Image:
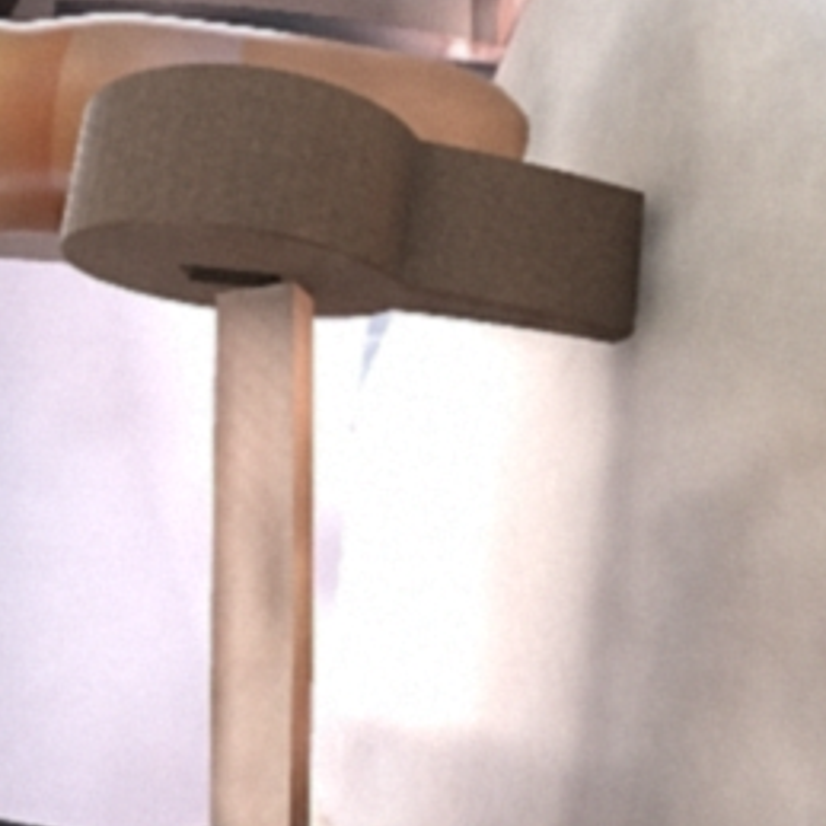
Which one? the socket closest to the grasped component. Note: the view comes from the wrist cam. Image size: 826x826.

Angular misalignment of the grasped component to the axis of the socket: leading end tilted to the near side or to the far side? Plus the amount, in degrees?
far side, 9 degrees
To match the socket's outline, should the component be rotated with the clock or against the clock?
with
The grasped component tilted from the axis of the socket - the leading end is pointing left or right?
left
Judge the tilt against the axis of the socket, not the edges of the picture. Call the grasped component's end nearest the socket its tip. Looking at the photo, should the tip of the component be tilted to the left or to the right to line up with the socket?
To the right.
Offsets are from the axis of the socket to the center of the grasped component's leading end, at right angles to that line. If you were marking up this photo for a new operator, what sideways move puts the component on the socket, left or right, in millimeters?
Left, 8.1 mm
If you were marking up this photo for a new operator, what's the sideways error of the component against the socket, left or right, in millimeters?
Right, 8.1 mm
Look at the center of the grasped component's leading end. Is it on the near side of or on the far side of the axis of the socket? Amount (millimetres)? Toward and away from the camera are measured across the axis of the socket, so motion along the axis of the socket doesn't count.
Can't tell exactly from this view: somewhere between 10.0 mm to the near side and 4.0 mm to the far side. I'd look again from closer, or from another side.
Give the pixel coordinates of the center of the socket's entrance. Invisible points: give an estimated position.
(232, 277)
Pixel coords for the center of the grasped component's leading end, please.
(265, 296)
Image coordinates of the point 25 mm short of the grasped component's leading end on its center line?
(264, 400)
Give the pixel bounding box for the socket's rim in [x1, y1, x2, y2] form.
[177, 264, 283, 291]
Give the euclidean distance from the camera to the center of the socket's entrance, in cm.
20.2 cm
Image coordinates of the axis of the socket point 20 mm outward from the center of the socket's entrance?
(219, 361)
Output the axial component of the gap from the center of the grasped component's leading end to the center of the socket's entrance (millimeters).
3.0 mm
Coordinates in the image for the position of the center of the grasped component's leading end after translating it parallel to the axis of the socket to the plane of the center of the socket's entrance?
(266, 284)
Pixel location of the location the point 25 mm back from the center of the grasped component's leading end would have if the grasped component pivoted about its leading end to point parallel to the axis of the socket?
(249, 402)
